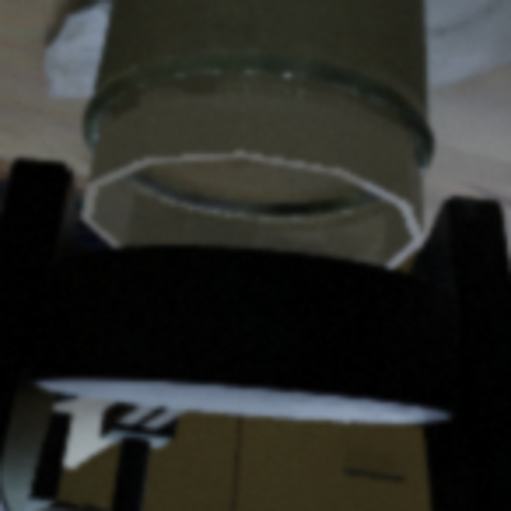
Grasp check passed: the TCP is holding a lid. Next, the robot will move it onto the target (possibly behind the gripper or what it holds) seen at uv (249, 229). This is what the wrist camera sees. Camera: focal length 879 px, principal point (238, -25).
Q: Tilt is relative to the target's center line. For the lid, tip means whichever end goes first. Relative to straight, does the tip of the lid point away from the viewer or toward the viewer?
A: toward
